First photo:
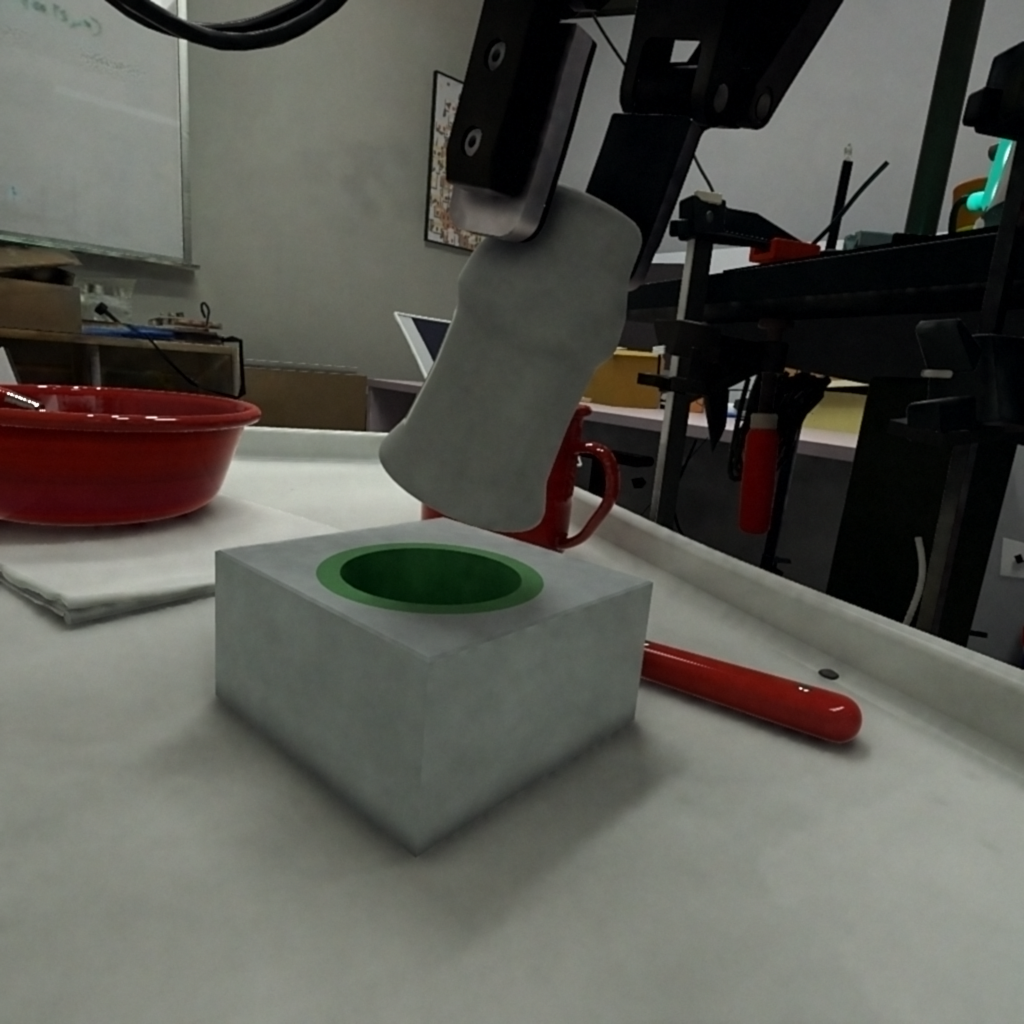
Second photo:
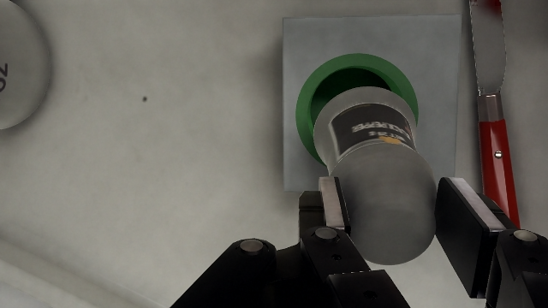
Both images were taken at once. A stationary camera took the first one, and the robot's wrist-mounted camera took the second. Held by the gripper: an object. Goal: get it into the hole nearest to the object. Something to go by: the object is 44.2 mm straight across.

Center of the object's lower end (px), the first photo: (461, 483)
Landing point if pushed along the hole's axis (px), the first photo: (454, 577)
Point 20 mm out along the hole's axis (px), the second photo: (358, 117)
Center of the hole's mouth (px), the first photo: (432, 572)
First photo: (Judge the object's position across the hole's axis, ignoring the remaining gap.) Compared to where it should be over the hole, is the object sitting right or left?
right
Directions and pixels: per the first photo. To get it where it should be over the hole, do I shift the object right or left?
left
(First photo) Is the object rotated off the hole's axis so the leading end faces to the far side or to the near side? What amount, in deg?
13.4° to the far side
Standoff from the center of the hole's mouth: 24.9 mm
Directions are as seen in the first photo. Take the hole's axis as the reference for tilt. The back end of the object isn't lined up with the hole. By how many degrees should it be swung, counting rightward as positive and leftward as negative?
-18.2°
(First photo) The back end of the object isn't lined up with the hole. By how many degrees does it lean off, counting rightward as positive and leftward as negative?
+18.2°
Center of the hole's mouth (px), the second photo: (356, 115)
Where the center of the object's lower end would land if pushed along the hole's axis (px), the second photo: (360, 127)
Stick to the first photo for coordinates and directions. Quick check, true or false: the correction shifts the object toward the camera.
False
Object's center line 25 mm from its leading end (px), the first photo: (501, 394)
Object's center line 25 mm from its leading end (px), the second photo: (372, 162)
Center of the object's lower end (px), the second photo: (364, 132)
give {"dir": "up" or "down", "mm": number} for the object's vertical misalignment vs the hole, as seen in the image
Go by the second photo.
{"dir": "down", "mm": 6.1}
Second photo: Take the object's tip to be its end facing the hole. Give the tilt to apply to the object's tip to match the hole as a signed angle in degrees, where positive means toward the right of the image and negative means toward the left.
+4.3°
